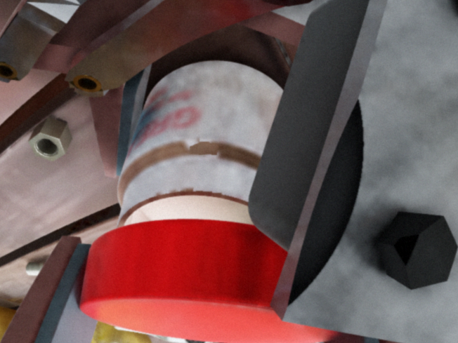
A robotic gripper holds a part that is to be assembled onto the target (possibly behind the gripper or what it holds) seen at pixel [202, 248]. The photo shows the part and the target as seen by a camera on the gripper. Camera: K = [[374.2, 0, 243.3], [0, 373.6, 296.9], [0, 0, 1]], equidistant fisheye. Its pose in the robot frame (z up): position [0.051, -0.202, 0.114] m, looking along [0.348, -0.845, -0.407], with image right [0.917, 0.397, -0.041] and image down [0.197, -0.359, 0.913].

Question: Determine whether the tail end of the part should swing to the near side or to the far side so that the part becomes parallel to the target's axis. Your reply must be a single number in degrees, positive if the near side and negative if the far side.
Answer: +11

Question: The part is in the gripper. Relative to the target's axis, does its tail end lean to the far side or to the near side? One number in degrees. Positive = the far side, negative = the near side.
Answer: +11

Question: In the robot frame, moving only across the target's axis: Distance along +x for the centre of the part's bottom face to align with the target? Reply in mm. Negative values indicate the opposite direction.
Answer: +1

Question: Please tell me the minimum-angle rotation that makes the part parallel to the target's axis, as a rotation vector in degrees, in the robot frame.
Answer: [-11, -3, 0]

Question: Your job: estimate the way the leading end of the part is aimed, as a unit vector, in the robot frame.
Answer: [-0.05, 0.19, -0.98]

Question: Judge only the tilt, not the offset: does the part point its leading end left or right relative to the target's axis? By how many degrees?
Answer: 0°

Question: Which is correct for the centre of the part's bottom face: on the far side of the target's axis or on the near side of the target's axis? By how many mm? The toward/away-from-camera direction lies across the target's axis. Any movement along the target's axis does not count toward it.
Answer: 20 mm to the near side

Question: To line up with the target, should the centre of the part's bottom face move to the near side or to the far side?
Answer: Far side
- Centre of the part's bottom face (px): (217, 272)
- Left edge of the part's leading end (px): (94, 260)
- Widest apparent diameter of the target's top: 176 px
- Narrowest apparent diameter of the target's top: 94 px
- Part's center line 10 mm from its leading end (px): (213, 317)

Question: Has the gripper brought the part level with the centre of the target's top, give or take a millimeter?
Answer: No
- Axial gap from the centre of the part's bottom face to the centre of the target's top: 18 mm
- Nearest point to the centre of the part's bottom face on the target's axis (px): (196, 305)
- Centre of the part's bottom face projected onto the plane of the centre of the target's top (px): (223, 207)
